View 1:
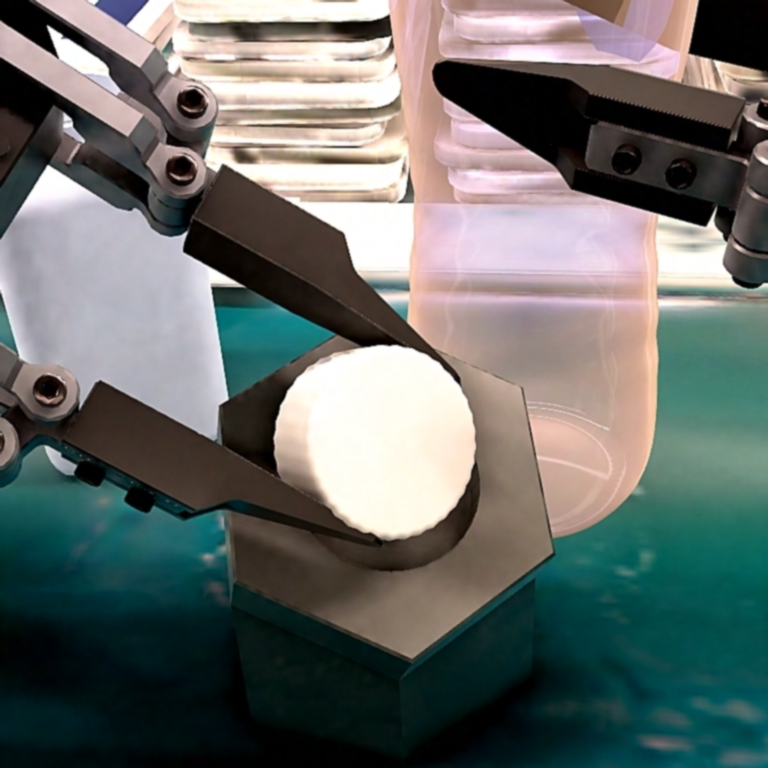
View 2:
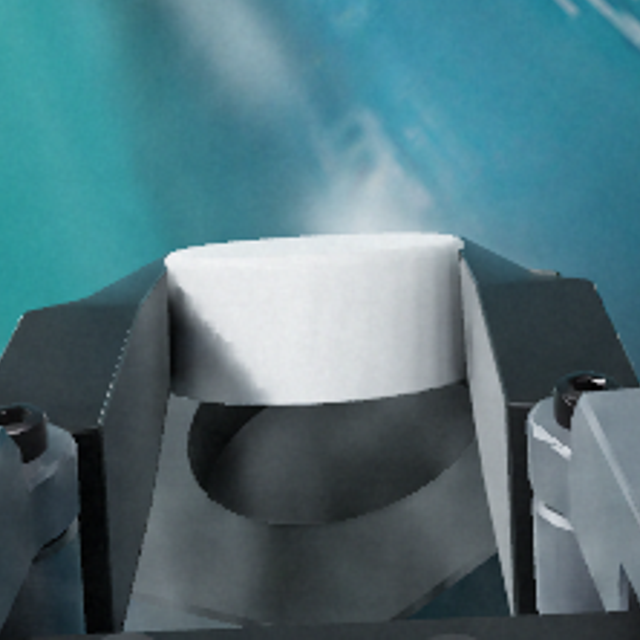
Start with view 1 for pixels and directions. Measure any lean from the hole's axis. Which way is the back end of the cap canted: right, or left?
It's canted right.
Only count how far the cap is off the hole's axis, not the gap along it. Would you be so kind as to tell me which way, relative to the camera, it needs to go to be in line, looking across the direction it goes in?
Toward the camera
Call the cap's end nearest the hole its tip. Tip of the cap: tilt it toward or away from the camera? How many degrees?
Toward, 12°
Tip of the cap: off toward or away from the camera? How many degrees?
Away, 12°
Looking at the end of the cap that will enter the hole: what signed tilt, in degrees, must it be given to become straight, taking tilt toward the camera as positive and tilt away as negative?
12°
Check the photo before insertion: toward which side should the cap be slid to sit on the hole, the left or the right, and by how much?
The right, 7.8 mm
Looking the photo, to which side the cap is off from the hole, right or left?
Left
